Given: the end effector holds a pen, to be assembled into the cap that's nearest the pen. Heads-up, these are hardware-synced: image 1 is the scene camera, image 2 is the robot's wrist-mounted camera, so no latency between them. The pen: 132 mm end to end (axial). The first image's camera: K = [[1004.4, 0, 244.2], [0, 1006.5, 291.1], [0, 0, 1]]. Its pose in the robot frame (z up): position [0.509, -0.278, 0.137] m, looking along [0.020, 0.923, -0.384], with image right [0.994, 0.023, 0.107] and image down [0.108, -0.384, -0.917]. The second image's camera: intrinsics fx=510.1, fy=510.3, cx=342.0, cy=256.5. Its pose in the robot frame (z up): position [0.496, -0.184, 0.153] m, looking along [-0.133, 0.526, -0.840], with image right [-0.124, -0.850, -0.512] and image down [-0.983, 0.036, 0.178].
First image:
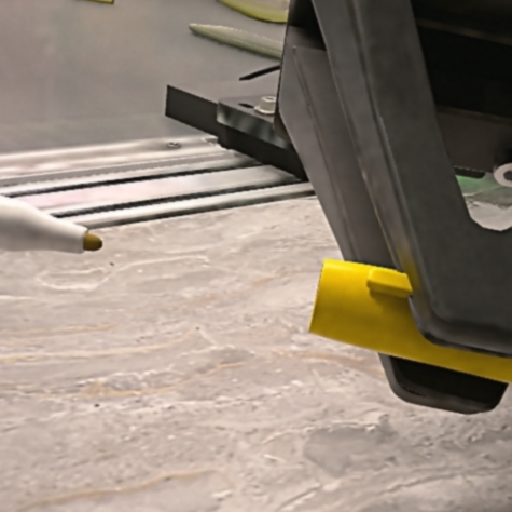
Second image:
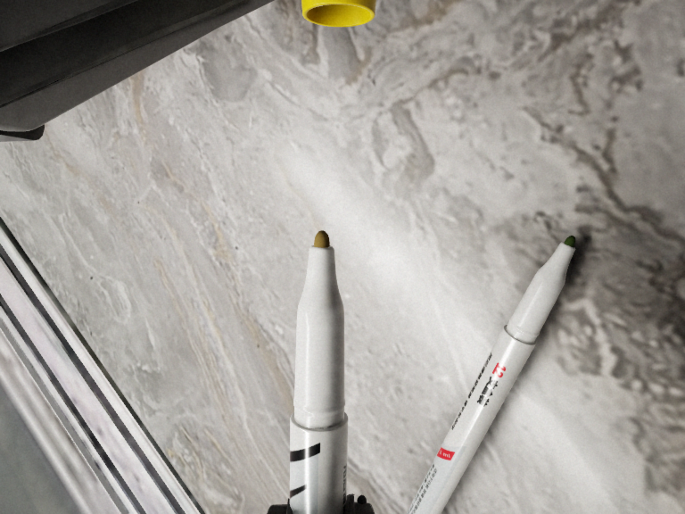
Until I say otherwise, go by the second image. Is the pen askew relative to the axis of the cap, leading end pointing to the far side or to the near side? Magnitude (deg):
near side, 1 degree
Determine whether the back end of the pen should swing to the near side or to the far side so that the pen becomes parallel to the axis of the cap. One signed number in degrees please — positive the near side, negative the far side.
1
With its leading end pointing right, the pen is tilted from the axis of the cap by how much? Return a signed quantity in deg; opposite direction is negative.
1
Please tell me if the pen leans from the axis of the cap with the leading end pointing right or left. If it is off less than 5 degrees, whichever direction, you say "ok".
ok
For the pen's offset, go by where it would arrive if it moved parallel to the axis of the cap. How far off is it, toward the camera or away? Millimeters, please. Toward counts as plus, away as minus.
-2.5 mm
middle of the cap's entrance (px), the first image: [316, 295]
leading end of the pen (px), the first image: [102, 245]
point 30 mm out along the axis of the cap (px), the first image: [113, 251]
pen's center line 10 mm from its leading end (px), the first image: [38, 231]
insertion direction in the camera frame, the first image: [0.98, 0.21, -0.06]
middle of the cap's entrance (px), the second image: [338, 16]
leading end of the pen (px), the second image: [322, 230]
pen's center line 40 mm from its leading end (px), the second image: [318, 458]
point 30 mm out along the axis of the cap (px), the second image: [337, 216]
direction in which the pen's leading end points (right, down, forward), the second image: [0.02, -0.99, -0.15]
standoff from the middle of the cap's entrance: 32.4 mm
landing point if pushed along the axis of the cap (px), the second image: [322, 21]
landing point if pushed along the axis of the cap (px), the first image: [316, 292]
